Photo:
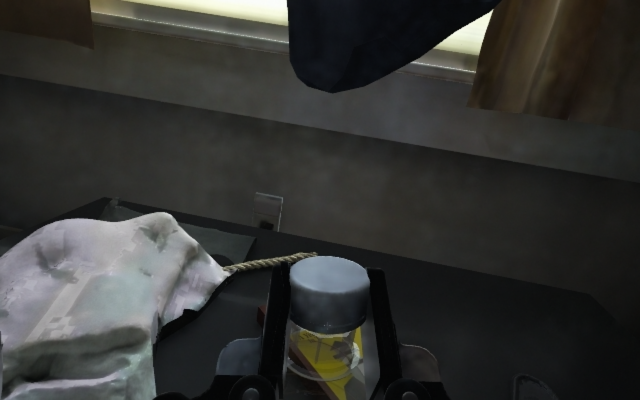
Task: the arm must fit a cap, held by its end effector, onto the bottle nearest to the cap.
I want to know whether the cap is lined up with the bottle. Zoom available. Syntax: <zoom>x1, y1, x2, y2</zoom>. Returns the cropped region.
<zoom>240, 230, 380, 370</zoom>
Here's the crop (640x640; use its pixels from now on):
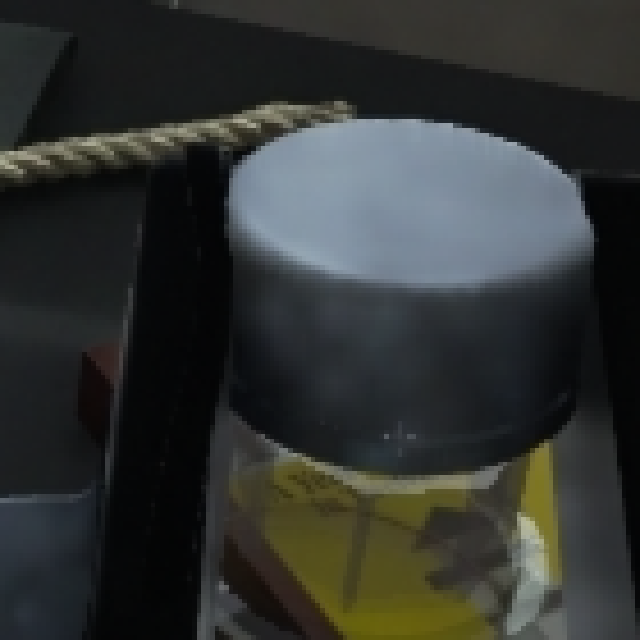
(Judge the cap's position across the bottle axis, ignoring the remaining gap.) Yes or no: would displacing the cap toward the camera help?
Yes
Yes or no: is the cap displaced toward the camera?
No
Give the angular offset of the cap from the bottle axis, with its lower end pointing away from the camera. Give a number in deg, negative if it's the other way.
-1
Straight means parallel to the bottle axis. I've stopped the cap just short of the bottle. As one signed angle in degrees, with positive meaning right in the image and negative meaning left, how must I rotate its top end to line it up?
6°
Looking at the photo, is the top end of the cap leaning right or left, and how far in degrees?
Left, 6°
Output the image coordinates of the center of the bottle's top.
(386, 394)
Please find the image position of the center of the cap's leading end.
(396, 360)
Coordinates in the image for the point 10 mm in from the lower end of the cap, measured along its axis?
(404, 243)
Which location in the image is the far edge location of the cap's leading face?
(414, 266)
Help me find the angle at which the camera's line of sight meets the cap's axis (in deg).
57°
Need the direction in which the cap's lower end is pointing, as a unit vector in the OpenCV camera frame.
[-0.06, 0.96, 0.28]
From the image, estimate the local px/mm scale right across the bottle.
13.2
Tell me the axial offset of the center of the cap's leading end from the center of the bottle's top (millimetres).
2 mm
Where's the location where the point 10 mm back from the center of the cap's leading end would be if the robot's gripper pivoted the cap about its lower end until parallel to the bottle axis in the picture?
(418, 247)
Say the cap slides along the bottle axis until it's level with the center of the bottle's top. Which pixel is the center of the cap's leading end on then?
(391, 383)
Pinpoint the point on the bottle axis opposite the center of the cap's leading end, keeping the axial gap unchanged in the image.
(391, 371)
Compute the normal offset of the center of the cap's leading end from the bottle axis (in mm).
2 mm
